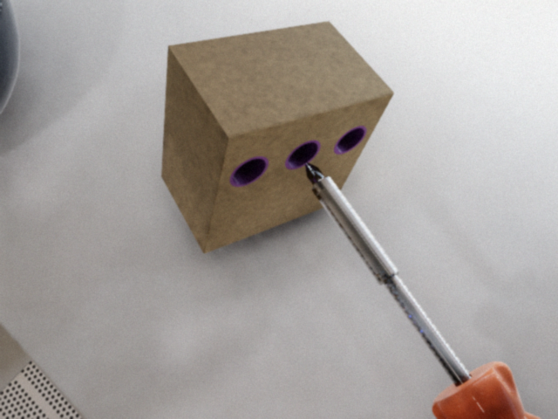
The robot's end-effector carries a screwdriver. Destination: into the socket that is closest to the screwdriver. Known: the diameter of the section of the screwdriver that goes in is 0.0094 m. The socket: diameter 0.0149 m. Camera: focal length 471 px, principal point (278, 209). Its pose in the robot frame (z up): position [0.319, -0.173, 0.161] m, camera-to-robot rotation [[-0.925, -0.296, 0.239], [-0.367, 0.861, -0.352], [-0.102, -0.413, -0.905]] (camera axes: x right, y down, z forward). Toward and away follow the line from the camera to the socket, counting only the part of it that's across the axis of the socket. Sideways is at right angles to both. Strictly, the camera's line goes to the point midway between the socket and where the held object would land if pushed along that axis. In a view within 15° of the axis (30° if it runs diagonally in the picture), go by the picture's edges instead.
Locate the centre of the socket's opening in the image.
(302, 155)
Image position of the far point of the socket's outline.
(307, 161)
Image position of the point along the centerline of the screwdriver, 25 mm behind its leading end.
(339, 209)
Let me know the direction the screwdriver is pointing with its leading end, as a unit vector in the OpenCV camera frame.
[-0.52, -0.78, 0.34]
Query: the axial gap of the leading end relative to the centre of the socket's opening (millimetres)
3 mm
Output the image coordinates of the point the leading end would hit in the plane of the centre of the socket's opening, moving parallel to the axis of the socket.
(302, 158)
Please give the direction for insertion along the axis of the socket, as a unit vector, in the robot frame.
[0.79, -0.61, 0.00]
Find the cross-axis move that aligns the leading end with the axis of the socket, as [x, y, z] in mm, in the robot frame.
[-0.2, -0.2, 2.4]
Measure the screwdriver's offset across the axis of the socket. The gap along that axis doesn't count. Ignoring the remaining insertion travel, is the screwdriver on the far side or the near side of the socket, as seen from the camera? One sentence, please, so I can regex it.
It is on the far side.
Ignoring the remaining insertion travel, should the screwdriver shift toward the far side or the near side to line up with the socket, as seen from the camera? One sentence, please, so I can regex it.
It should shift toward the near side.
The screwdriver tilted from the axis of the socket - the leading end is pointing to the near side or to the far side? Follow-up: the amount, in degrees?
near side, 4°
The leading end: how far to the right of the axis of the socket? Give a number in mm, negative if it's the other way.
-1
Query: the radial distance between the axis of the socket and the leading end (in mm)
2 mm
